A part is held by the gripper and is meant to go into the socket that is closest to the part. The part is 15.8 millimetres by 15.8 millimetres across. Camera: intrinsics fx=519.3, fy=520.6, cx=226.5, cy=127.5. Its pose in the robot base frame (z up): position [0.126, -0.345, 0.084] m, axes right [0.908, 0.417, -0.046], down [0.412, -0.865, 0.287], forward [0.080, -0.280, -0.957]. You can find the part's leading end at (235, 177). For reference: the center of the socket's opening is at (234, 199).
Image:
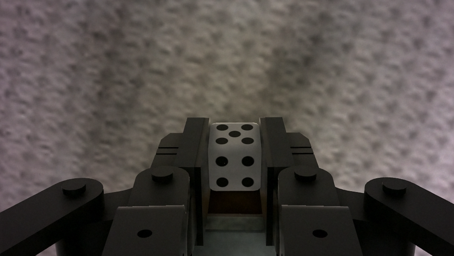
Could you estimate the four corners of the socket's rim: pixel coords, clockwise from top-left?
(204, 186), (266, 186), (267, 214), (198, 213)

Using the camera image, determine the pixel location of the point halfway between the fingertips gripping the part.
(234, 156)

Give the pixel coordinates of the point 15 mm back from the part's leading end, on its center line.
(234, 136)

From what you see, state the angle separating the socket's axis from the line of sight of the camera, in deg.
65 deg

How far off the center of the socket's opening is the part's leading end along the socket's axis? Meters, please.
0.0054 m

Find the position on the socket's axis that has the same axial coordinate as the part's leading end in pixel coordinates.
(234, 182)

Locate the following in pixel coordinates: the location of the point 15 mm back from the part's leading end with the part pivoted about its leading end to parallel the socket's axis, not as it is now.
(234, 130)

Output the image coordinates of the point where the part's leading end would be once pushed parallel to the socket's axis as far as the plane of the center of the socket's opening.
(235, 193)

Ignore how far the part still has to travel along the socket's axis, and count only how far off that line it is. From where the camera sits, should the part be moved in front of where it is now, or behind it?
in front

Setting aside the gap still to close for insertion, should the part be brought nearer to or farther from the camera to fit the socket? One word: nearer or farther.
nearer

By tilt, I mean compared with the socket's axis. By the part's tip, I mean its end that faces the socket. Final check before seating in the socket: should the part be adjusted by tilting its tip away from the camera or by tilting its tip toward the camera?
It should be adjusted by tilting its tip 15° toward the camera.

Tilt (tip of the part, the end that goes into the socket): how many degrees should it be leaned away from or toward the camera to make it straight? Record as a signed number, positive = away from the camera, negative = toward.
-15°

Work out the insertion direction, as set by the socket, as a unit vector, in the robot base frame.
[0.43, -0.90, 0.00]

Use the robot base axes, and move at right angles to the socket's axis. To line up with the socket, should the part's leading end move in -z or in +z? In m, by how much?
+z, 0.0043 m

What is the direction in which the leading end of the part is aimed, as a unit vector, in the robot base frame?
[0.41, -0.88, -0.25]

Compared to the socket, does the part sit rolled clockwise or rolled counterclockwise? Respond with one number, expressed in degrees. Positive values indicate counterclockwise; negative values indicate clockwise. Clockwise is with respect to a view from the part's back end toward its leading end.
2

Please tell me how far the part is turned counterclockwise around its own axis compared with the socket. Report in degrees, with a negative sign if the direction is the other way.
2
